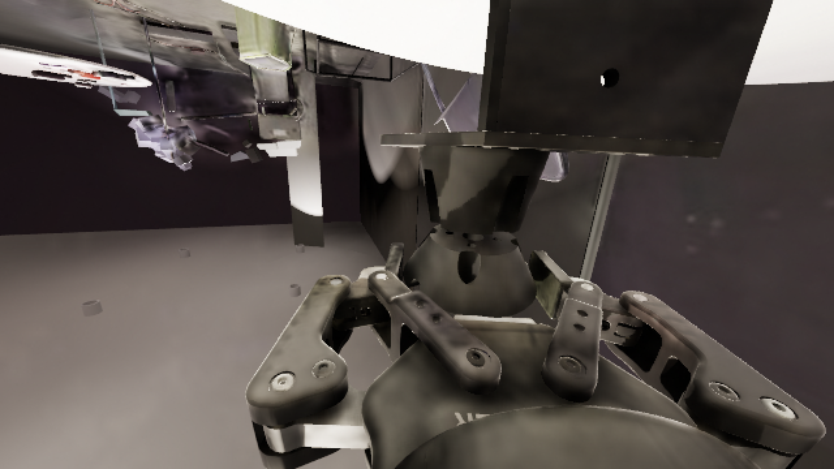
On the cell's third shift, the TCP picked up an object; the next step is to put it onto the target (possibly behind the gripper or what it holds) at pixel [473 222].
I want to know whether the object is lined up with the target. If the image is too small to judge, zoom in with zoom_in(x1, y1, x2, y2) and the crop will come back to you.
zoom_in(400, 140, 590, 330)
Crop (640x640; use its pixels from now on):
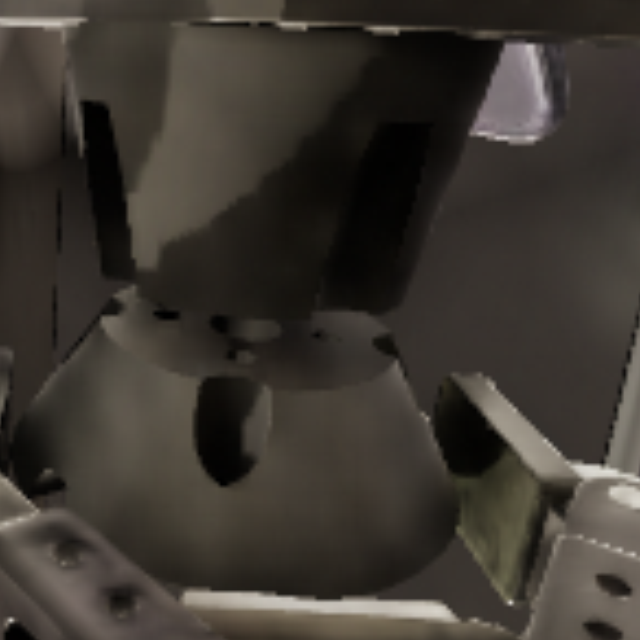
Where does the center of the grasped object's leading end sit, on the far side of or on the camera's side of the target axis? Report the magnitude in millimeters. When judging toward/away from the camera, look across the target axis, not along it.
Can't tell exactly from this view: probably between 4.0 mm to the camera's side and 9.0 mm to the far side. I'd look again from closer, or from another side.
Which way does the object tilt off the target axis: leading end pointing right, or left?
right
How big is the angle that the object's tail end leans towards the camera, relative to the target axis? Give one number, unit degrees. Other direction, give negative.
-5
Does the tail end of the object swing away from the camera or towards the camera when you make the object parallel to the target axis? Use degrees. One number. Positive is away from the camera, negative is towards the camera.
-5
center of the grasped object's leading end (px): (245, 325)
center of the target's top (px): (247, 278)
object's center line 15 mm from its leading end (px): (233, 408)
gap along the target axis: 7.7 mm
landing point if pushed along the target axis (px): (250, 279)
